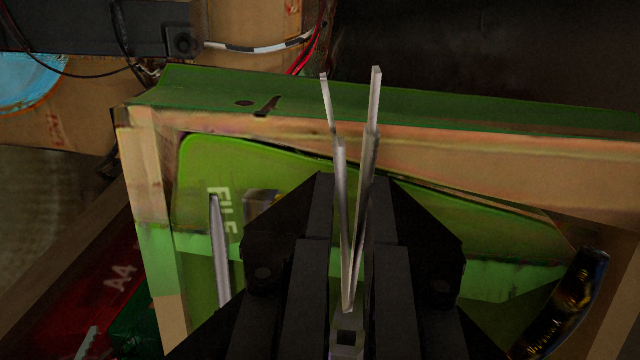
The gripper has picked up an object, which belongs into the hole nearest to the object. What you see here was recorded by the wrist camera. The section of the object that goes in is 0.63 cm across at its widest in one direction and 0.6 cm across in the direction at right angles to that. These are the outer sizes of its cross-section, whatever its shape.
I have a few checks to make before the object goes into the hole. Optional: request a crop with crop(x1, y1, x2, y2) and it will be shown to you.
crop(270, 200, 430, 360)
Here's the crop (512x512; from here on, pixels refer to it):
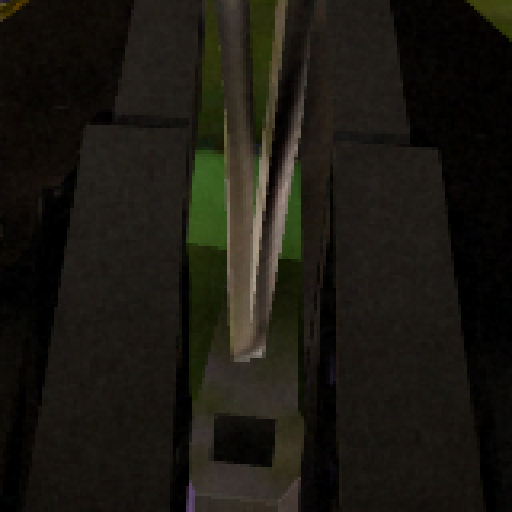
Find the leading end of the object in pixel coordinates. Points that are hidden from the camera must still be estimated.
(245, 341)
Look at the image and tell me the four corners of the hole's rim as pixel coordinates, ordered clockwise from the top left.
(214, 412), (277, 419), (272, 468), (207, 460)
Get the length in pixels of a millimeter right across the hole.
7.4
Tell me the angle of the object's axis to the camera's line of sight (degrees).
38 degrees
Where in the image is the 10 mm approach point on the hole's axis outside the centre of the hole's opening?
(245, 385)
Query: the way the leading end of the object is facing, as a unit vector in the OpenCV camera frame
[0.00, 0.82, 0.57]
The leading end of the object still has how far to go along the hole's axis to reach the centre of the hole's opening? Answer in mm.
19.1 mm
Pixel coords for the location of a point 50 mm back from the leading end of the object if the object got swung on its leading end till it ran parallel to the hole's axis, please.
(257, 3)
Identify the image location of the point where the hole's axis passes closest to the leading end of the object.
(246, 333)
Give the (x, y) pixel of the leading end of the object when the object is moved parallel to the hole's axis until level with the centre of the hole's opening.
(242, 448)
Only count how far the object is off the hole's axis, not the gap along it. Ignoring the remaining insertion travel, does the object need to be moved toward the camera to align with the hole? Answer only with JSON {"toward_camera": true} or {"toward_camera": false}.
{"toward_camera": false}
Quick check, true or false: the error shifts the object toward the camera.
True
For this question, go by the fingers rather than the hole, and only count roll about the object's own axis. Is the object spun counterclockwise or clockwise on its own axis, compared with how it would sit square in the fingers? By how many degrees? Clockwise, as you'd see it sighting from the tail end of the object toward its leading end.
Counterclockwise, 6 degrees
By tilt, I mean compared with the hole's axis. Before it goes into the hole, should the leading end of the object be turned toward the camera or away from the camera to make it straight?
toward
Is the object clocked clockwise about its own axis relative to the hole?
No
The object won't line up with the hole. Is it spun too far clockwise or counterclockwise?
It's spun 10° too far counterclockwise.
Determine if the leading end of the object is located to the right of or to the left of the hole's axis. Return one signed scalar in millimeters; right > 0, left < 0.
-0.1
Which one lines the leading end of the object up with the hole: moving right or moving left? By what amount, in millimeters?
Right, 0.1 mm
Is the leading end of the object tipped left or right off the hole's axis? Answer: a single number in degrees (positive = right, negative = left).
-1
